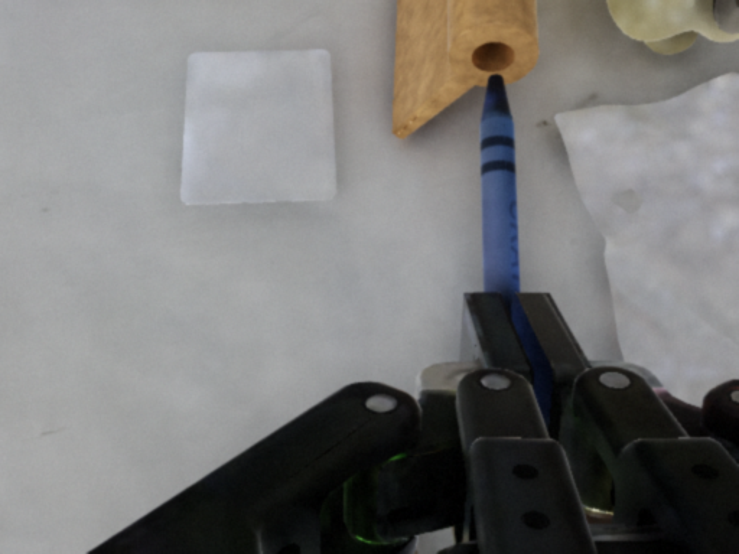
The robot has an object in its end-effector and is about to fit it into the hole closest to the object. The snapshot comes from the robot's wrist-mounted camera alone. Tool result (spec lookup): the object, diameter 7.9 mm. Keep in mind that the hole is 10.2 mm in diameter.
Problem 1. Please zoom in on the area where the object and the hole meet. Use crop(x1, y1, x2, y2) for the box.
crop(380, 10, 590, 220)
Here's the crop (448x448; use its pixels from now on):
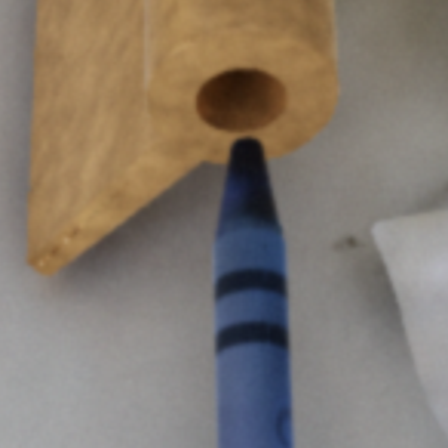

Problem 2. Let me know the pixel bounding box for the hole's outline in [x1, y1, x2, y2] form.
[195, 68, 287, 132]

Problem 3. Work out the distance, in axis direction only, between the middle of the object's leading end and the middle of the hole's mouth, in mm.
6 mm

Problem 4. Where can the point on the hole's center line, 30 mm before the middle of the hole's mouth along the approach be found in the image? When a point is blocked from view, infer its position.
(247,323)

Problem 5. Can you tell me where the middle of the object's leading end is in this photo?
(246,143)

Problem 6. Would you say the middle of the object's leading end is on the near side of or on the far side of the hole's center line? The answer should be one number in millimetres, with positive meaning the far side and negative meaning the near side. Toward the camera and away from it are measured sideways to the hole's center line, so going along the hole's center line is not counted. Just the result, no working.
0

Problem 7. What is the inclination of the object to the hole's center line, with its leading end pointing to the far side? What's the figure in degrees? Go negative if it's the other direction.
-10.5

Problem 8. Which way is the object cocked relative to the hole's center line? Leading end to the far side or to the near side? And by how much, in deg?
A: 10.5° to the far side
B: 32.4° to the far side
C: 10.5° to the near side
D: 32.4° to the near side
C

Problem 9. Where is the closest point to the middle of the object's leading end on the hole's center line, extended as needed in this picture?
(242,145)

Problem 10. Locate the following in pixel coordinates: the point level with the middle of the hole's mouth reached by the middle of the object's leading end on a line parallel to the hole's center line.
(245,99)

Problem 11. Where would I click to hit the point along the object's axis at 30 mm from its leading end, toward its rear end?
(253,398)

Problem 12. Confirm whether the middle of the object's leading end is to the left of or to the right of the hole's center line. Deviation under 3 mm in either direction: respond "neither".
neither

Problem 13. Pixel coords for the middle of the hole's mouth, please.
(241,101)

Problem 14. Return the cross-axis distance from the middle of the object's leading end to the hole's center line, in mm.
1 mm
